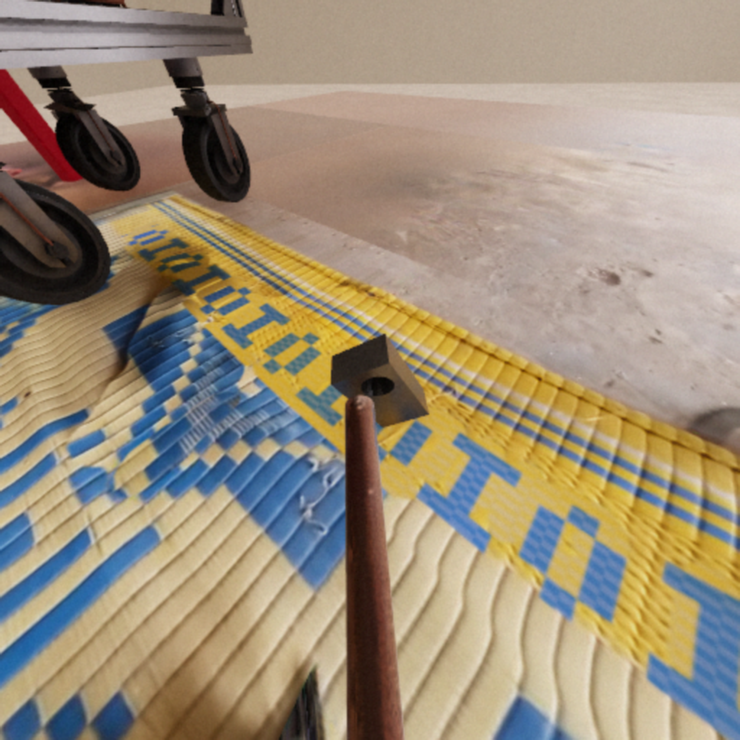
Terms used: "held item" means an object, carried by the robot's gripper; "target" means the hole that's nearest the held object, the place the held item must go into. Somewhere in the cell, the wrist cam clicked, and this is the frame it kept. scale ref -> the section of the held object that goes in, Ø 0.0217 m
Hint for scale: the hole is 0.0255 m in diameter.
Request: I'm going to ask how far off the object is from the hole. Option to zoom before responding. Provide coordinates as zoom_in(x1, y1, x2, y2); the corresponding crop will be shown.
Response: zoom_in(250, 330, 460, 540)
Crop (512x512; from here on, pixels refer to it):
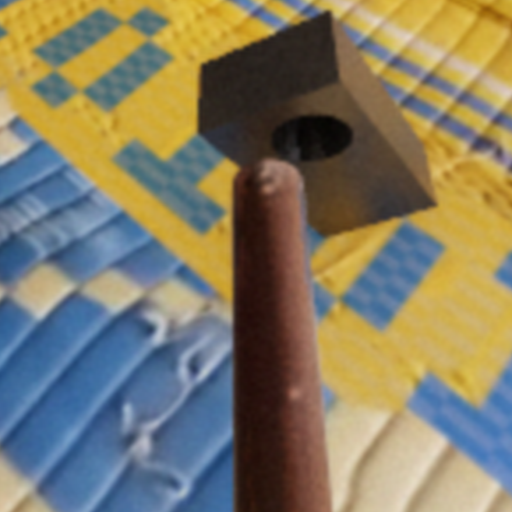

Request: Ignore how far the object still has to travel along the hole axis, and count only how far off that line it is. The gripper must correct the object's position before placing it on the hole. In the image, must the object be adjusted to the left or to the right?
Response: To the right

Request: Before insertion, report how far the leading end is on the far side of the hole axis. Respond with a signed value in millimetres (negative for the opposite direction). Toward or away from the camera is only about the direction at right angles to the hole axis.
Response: 6.2

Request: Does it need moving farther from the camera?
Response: No.

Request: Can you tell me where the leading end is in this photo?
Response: [266, 177]

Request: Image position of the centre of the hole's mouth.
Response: [311, 139]

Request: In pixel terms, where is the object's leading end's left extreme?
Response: [232, 180]

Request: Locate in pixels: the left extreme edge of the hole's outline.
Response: [270, 141]

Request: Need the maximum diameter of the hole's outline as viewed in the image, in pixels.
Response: 83 px

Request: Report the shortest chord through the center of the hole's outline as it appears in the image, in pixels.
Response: 46 px

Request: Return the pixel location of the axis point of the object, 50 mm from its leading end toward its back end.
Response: [274, 342]

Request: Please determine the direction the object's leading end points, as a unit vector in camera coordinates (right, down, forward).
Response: [-0.07, -0.77, 0.64]

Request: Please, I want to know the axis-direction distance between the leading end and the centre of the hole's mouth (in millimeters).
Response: 9.2 mm

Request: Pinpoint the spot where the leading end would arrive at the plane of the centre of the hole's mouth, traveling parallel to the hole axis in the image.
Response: [265, 153]
